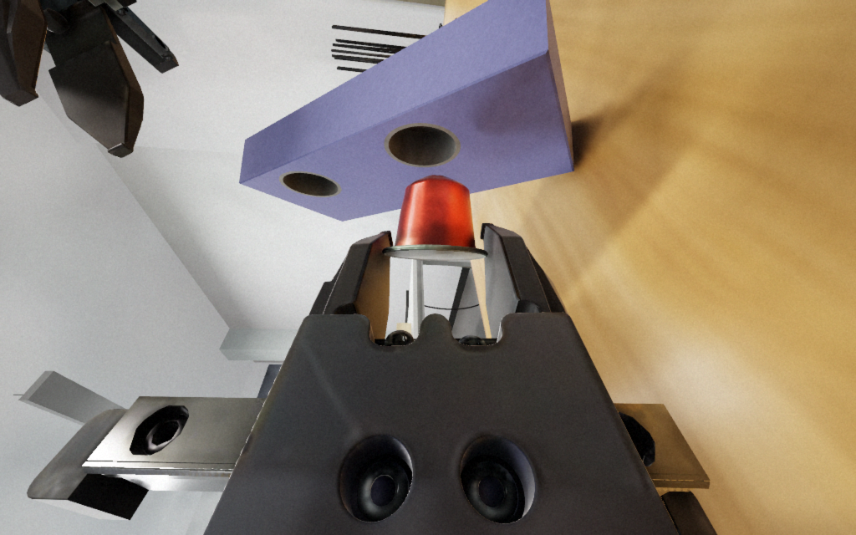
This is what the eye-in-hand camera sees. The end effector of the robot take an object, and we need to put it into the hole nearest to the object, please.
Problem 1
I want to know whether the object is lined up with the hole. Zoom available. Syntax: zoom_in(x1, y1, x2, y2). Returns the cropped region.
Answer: zoom_in(290, 0, 590, 300)
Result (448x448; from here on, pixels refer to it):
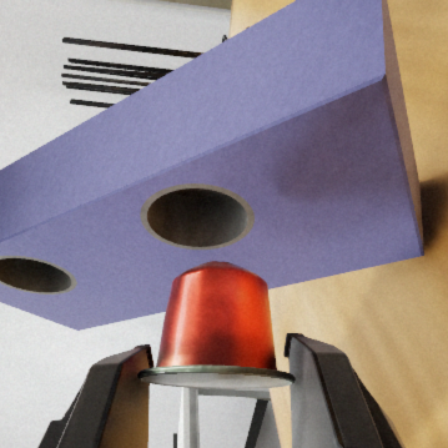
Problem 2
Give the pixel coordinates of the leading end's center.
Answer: (219, 269)
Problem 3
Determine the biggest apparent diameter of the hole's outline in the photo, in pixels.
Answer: 101
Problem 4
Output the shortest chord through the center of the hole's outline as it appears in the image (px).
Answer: 58
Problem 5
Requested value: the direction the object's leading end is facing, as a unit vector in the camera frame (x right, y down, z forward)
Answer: [0.03, -1.00, 0.06]
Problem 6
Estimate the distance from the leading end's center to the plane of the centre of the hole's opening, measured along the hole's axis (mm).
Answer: 19.6
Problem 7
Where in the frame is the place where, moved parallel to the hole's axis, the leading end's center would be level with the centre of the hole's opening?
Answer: (220, 196)
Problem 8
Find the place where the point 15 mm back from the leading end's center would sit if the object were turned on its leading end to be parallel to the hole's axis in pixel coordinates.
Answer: (218, 329)
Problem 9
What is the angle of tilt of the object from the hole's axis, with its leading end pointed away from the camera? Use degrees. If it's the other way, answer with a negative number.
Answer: -6.1
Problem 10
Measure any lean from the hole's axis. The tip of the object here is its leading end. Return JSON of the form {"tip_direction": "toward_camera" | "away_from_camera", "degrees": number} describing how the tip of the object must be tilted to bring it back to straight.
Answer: {"tip_direction": "away_from_camera", "degrees": 6.1}
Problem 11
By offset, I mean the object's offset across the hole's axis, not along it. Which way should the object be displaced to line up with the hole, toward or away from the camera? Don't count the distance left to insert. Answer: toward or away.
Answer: away
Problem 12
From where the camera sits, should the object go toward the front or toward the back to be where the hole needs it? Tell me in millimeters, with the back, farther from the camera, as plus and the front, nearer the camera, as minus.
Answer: +11.0 mm
